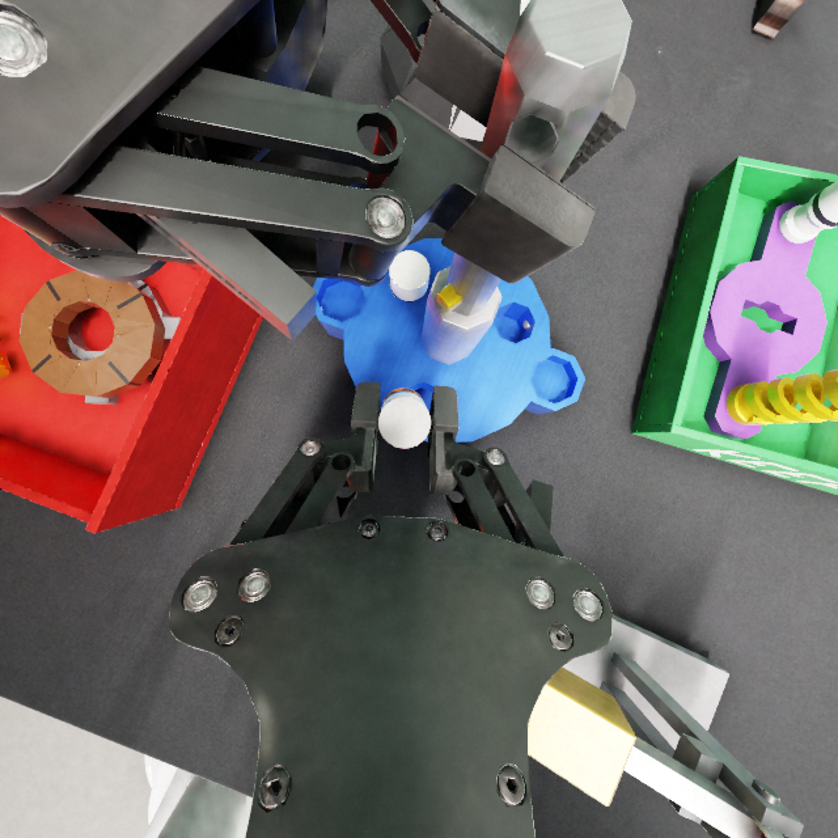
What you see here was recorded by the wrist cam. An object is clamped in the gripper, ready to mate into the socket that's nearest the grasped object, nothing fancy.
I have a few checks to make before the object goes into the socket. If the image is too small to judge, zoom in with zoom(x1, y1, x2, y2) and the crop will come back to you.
zoom(340, 340, 490, 490)
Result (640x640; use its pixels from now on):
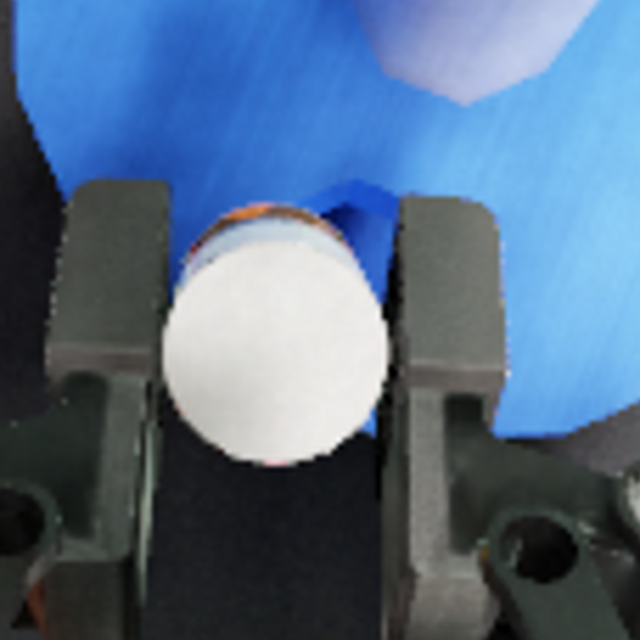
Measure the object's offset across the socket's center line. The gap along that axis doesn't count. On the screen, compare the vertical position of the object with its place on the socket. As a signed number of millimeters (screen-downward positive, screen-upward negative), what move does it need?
-3.9 mm
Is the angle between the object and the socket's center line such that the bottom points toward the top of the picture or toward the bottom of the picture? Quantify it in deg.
Up, 13.9 deg
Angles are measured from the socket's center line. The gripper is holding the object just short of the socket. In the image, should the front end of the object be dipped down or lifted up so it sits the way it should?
down
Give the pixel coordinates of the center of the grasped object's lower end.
(270, 292)
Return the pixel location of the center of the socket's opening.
(355, 269)
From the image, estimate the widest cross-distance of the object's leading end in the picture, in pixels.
183 px
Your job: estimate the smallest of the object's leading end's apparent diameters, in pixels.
179 px
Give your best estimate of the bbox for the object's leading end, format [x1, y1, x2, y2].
[179, 201, 361, 381]
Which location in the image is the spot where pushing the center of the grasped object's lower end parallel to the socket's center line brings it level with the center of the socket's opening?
(271, 304)
